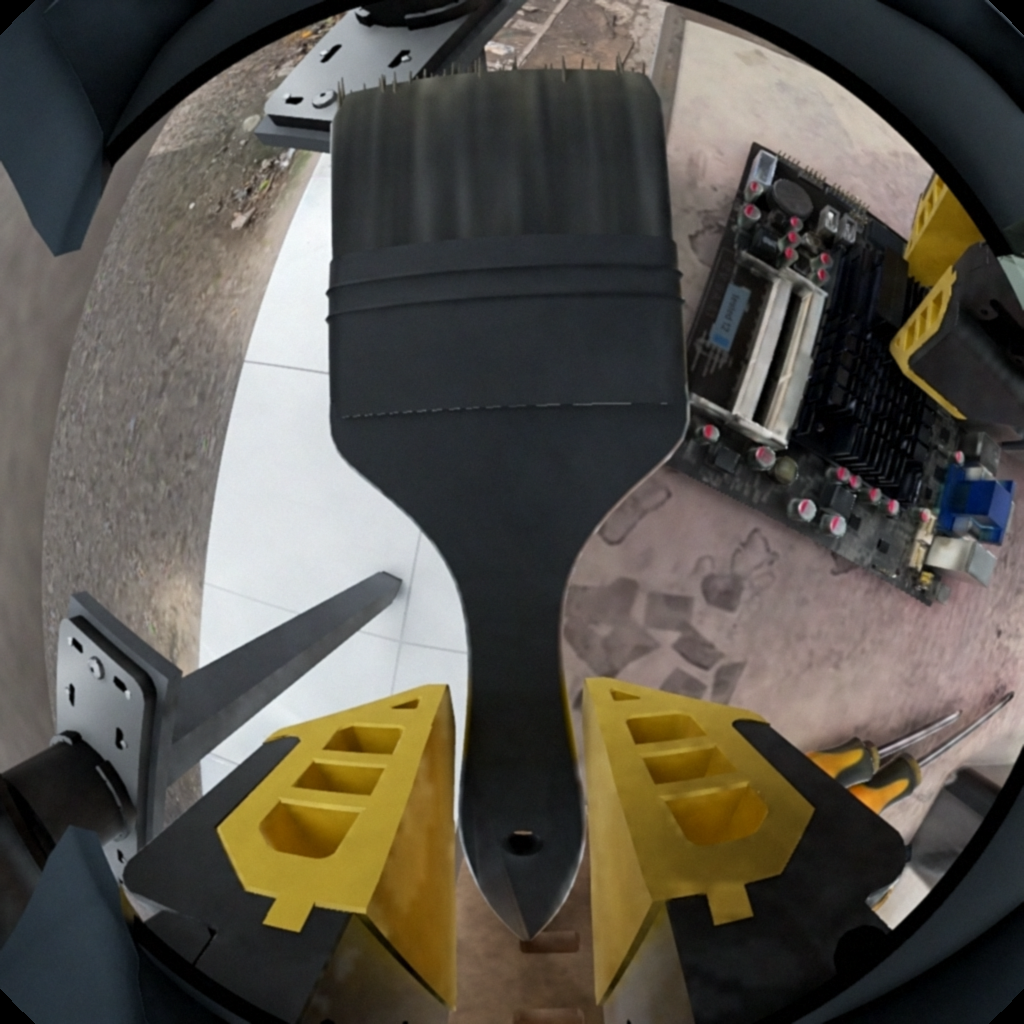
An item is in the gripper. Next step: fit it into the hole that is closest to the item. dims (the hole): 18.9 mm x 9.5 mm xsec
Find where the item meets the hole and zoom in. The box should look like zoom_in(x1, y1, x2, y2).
zoom_in(440, 760, 680, 1000)
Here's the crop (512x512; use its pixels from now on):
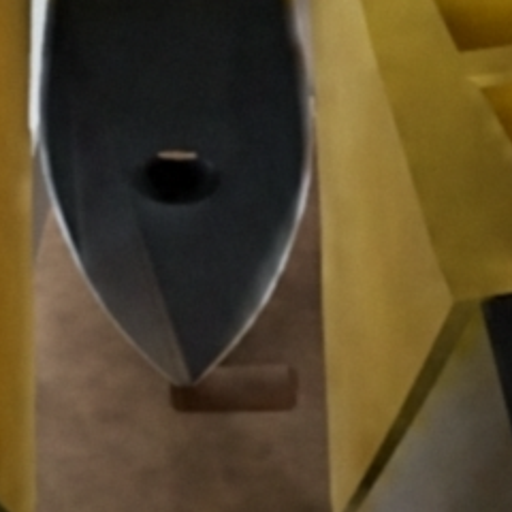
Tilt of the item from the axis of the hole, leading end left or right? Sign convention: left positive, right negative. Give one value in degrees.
0
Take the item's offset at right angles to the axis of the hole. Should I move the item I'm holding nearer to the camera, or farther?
I should move it farther.
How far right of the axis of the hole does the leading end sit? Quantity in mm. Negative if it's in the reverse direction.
-6.8
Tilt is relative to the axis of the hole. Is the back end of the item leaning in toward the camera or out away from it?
toward
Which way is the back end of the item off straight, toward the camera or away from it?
Toward the camera, by 7°.
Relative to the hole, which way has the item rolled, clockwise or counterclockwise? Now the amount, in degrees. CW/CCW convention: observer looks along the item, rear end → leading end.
1° counterclockwise
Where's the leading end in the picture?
[185, 375]
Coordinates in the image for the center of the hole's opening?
[234, 388]
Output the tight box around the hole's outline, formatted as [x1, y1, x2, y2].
[166, 364, 300, 412]
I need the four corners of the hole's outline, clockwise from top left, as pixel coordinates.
[170, 366], [298, 364], [300, 410], [166, 412]
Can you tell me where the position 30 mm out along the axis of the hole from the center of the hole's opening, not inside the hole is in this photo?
[234, 264]
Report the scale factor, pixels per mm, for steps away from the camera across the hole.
4.9
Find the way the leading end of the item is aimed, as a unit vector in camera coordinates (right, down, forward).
[0.04, 0.99, 0.17]
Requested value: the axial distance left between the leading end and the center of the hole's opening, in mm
5.1
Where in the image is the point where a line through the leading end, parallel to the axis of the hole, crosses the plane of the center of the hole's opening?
[186, 393]
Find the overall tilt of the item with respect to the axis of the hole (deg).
7
